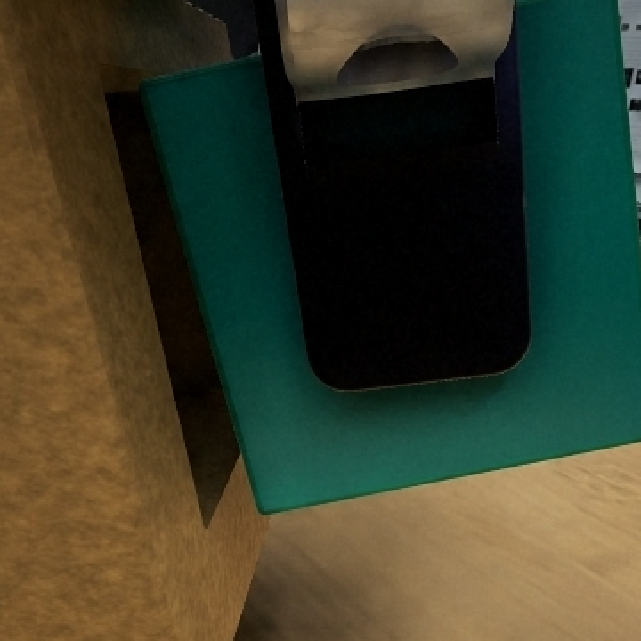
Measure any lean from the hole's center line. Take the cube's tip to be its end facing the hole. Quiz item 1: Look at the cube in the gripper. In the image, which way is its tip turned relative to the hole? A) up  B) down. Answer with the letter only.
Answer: B

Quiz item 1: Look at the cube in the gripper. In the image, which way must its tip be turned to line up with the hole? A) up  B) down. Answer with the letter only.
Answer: A

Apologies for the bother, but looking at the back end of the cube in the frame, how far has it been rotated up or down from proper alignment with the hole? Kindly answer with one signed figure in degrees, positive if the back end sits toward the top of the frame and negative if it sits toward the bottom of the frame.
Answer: +6°

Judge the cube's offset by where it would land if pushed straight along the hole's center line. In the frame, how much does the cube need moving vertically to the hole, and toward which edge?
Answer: 2.1 mm, toward the top edge

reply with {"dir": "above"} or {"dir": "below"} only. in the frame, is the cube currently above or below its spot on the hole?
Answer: {"dir": "below"}
